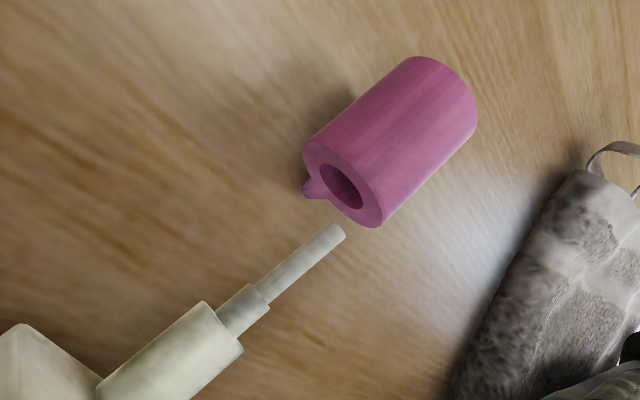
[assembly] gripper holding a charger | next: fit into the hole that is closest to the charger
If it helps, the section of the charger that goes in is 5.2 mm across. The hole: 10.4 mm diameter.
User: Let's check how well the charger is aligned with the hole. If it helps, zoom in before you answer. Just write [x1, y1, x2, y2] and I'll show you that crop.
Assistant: [150, 80, 470, 400]
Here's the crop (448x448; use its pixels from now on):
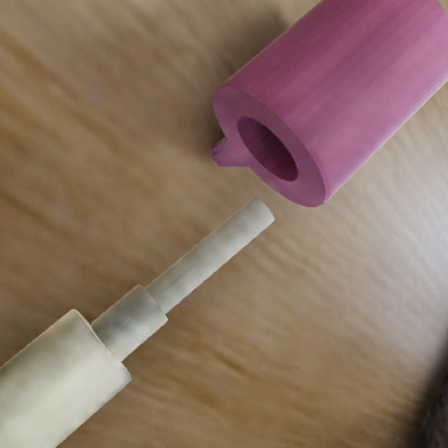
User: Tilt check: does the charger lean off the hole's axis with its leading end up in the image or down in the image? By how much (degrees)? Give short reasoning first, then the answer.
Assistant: Leading end at (263, 209)
30 mm back along its center line: (52, 385)
If it were straight, that would be at (63, 400)
The difference has a component of 18.7 px up in the image
At about 9.62 px/mm, that's 18.7 / 9.62 = 1.9 mm
Its rear end leans asin(1.9 / 30) = 4° that way, so its leading end points down in the image
So: 4° down
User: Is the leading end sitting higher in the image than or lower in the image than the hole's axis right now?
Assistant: Lower
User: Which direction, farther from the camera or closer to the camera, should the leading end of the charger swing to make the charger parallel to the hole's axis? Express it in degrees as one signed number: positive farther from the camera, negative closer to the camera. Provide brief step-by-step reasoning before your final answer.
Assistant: If it were straight, the charger would be seen about 73° from end-on
It's seen about 74° from end-on
Its rear end leans 74 - 73 = 1° farther from the camera, so its leading end points closer to the camera
So: 1
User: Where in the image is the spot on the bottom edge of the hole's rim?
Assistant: (295, 180)
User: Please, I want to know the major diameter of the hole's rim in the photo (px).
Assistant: 84
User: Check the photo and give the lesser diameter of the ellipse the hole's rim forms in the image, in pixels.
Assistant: 30
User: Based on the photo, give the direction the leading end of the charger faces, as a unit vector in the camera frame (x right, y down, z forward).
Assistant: [0.75, -0.60, 0.29]
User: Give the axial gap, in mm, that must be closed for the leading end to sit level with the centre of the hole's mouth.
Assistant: 5.8 mm
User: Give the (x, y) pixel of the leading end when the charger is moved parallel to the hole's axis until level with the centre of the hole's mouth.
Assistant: (296, 177)
